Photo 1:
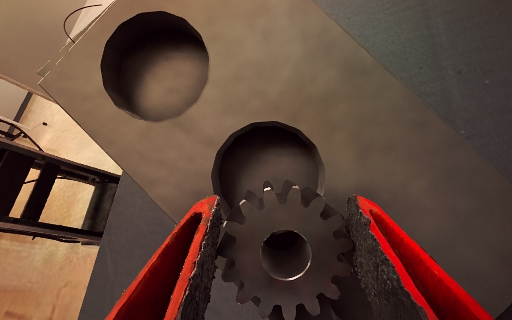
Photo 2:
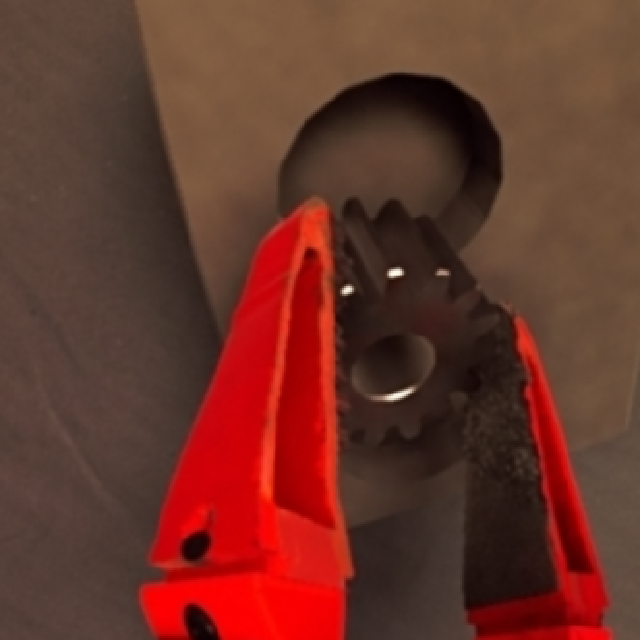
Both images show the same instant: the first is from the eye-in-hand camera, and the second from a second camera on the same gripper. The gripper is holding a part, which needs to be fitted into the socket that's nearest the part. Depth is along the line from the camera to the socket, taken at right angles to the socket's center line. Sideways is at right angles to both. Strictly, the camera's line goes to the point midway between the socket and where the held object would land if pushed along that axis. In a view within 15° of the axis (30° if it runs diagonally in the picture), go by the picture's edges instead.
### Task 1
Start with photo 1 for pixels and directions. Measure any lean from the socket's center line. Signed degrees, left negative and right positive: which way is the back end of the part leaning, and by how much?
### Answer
+2°

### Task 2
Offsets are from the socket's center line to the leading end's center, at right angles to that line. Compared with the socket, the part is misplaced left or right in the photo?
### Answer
Right

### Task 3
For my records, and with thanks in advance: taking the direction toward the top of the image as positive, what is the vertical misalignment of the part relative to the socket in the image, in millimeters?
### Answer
-21.3 mm

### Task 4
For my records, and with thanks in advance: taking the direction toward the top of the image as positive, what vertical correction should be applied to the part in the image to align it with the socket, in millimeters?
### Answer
+21.3 mm

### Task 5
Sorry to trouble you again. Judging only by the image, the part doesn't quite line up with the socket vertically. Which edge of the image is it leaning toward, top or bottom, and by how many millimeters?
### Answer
Bottom, 21.3 mm
